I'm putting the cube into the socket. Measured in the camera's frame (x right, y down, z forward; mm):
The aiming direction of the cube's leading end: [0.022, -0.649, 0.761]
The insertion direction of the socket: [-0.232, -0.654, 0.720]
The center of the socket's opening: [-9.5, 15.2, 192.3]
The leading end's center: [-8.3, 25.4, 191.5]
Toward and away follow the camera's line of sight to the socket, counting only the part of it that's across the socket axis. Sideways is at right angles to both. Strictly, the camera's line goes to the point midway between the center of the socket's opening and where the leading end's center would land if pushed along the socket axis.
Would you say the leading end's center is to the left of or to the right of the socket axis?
Left

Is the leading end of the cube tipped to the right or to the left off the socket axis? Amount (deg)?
Right, 14°

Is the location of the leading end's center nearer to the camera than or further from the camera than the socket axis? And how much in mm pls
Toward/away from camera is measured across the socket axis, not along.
Further, 6.9 mm

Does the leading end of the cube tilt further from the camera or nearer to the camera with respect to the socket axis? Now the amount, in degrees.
Further, 4°
